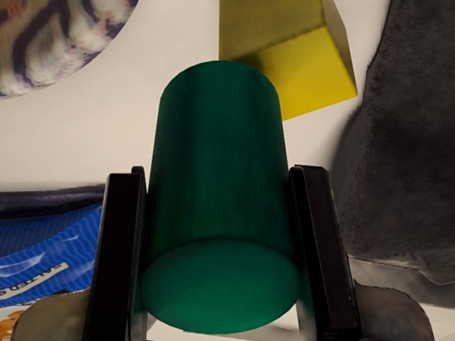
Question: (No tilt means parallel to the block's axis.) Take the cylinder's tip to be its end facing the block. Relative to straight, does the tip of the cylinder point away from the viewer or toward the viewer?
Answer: away

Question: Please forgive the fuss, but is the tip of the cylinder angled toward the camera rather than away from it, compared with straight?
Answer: No

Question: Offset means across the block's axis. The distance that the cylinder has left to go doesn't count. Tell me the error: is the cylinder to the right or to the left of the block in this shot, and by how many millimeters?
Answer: To the left, 19 millimeters

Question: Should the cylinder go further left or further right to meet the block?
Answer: right

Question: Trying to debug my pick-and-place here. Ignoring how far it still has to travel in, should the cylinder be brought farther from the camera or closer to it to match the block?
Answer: Farther

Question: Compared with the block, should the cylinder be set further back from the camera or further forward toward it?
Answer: Further back

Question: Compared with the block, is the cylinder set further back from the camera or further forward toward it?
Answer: Further forward
